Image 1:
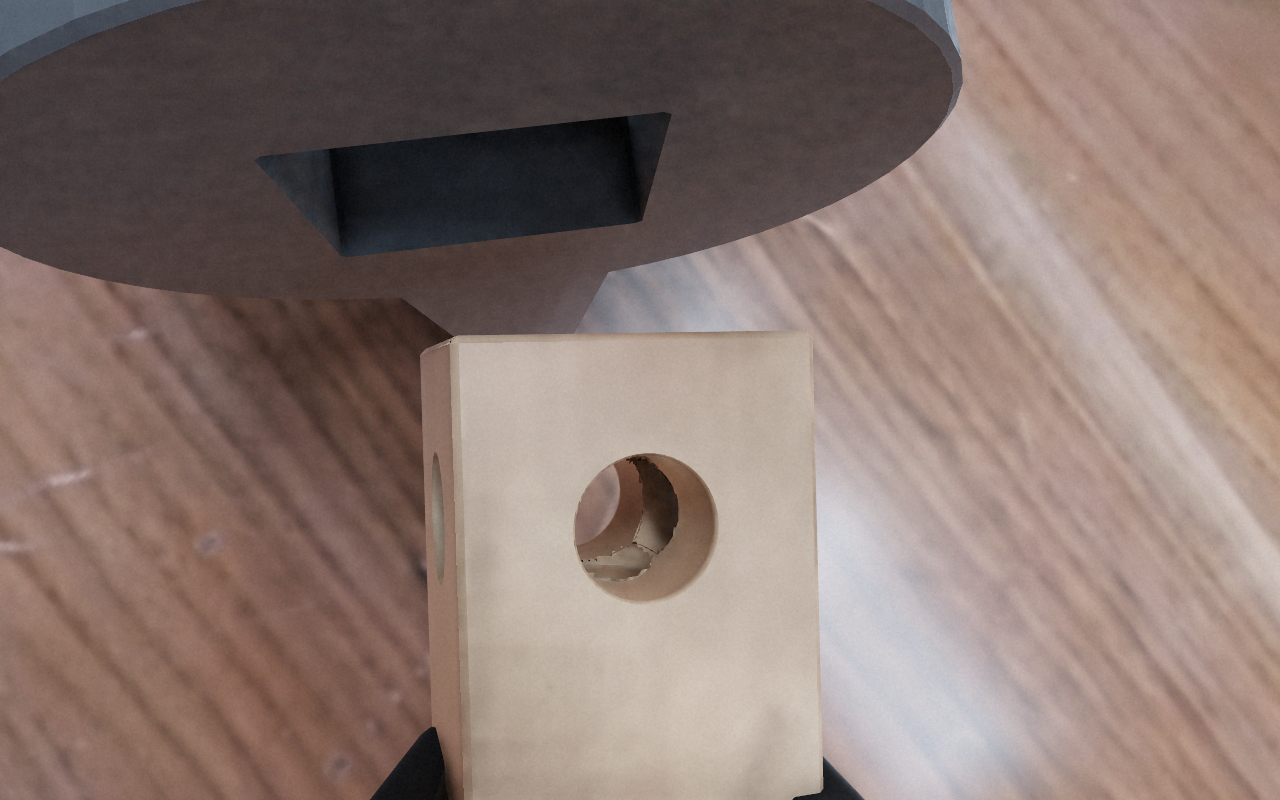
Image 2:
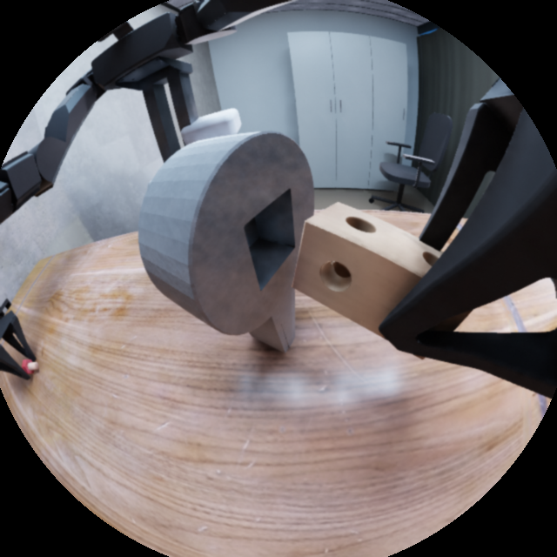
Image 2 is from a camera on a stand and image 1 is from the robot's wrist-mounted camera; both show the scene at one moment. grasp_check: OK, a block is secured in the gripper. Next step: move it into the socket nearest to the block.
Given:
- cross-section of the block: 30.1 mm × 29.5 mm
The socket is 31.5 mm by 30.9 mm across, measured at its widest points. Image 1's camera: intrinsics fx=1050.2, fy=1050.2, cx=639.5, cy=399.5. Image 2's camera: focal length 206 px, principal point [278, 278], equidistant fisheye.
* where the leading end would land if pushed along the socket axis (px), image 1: [576, 196]
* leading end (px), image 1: [596, 340]
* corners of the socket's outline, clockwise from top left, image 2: [243, 226], [290, 187], [295, 247], [260, 291]
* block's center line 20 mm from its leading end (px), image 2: [360, 263]
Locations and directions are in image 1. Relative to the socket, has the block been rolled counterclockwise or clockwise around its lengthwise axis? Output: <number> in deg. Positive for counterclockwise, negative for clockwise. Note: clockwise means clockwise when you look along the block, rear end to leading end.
-11
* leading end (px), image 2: [315, 242]
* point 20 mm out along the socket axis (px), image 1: [511, 419]
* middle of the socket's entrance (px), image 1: [482, 195]
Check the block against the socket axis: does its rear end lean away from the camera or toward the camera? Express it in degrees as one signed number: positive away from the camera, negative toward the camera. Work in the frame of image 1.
7
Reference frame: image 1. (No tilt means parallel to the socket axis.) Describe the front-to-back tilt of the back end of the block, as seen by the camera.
Leaning away from the camera
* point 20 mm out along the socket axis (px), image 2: [322, 252]
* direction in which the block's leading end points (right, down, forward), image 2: [-0.81, -0.45, 0.38]
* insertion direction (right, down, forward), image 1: [-0.14, -0.99, 0.09]
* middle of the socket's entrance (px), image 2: [275, 239]
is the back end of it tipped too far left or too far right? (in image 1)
left
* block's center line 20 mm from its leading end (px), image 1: [602, 558]
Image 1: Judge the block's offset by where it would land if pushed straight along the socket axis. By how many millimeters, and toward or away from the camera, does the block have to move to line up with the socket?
3.6 mm toward the camera.
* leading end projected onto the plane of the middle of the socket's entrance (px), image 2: [286, 234]
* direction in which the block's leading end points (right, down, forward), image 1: [-0.03, -1.00, -0.02]
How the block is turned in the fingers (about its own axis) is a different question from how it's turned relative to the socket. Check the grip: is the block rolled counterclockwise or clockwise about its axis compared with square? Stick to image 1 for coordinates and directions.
clockwise
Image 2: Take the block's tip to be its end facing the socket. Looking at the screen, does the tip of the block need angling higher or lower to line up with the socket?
Lower
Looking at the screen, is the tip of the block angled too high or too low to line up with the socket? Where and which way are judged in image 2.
Too high
